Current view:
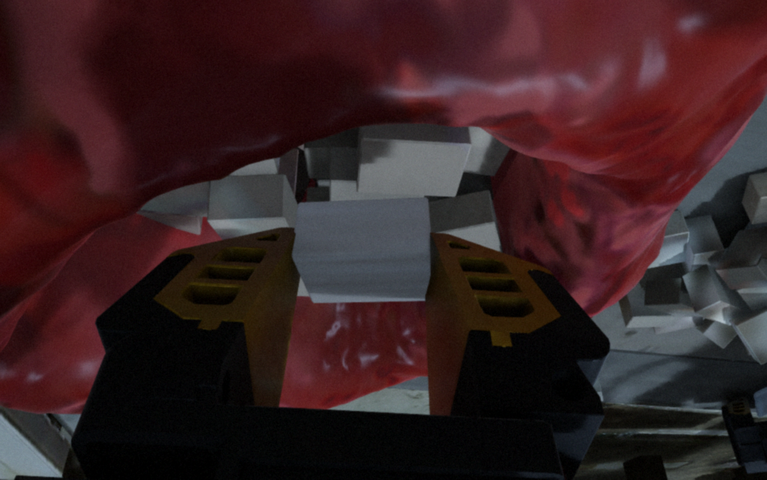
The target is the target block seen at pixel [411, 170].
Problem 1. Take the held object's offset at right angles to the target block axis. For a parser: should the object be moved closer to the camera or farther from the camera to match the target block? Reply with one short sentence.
It should be moved farther from the camera.
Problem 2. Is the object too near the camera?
Yes
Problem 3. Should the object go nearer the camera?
No
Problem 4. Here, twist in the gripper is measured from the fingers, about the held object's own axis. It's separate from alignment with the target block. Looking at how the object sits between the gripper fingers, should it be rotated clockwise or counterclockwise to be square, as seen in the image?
Clockwise
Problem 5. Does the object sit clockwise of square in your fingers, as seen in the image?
No
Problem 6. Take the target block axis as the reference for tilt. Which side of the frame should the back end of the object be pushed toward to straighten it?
Right
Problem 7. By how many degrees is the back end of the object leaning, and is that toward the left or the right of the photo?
3°, toward the left.
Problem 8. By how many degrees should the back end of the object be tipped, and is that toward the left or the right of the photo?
3°, toward the right.
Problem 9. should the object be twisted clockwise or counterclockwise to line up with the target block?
clockwise
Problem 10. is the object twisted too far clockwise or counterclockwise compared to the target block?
counterclockwise
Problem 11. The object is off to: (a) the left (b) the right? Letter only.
a
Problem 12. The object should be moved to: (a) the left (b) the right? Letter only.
b
